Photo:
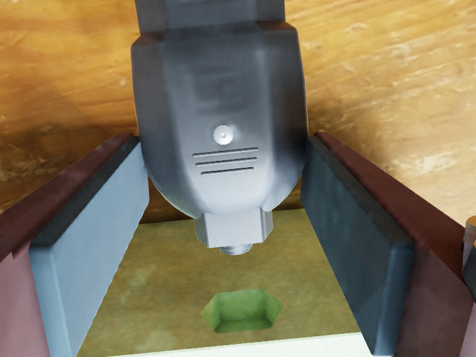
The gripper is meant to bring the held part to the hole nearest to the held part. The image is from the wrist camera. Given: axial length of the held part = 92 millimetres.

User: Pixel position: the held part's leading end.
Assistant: (236, 247)
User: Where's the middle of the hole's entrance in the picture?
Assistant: (241, 309)
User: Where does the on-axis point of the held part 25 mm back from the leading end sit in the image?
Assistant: (227, 166)
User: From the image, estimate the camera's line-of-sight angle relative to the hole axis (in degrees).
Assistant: 53
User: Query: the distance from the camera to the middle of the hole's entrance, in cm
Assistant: 12.8 cm
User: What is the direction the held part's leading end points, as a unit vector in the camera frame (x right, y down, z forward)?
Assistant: [0.10, 0.94, 0.31]
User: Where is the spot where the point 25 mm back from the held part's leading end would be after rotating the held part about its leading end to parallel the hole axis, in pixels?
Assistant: (228, 166)
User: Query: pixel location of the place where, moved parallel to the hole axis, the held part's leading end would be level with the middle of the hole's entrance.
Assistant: (242, 313)
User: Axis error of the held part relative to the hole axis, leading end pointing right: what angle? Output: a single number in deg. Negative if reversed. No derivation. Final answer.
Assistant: 0
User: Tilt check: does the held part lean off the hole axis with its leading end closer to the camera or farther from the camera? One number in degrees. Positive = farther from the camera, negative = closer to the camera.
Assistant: 0
